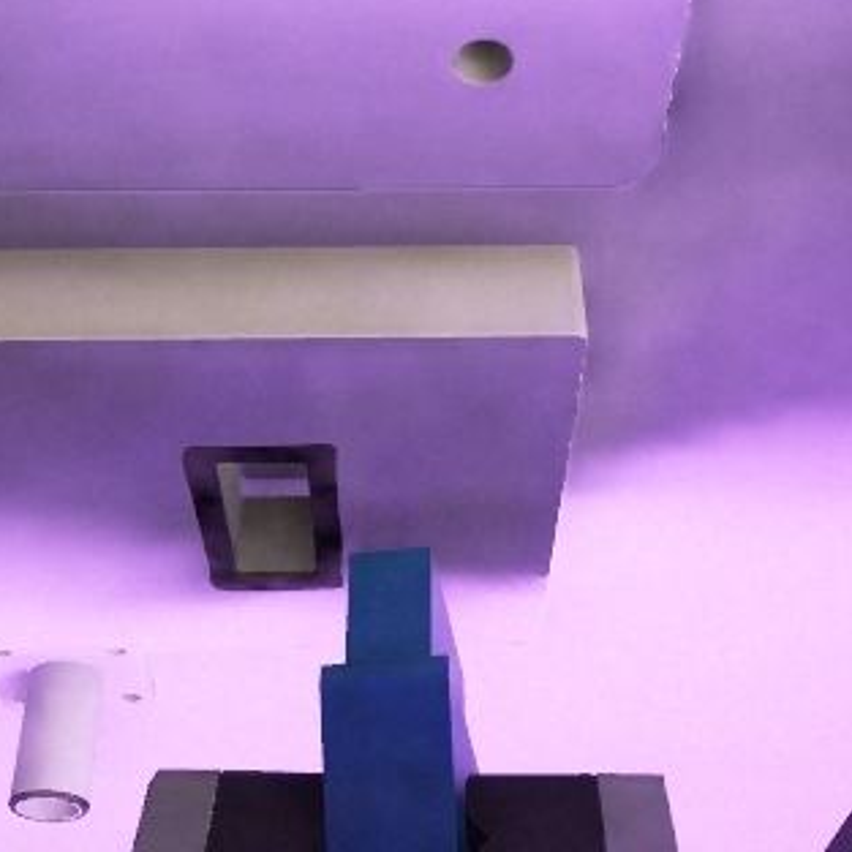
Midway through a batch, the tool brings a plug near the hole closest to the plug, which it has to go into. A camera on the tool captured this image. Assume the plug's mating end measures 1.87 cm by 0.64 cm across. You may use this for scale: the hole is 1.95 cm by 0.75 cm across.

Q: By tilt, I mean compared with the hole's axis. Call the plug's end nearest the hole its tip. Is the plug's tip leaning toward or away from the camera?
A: It's leaning away from the camera.
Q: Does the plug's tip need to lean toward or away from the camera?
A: It needs to lean toward the camera.
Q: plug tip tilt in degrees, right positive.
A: 2
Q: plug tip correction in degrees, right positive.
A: -2
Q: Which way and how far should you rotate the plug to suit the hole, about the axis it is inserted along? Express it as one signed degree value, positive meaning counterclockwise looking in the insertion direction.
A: -10°
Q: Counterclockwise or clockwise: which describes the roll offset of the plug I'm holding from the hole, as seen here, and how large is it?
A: Counterclockwise, 10°.
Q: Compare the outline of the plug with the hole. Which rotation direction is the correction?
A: Clockwise
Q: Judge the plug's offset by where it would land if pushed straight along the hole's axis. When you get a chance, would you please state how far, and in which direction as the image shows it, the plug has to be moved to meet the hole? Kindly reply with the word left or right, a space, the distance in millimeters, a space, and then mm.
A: left 11.8 mm
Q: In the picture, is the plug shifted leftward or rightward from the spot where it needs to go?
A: It's shifted rightward.
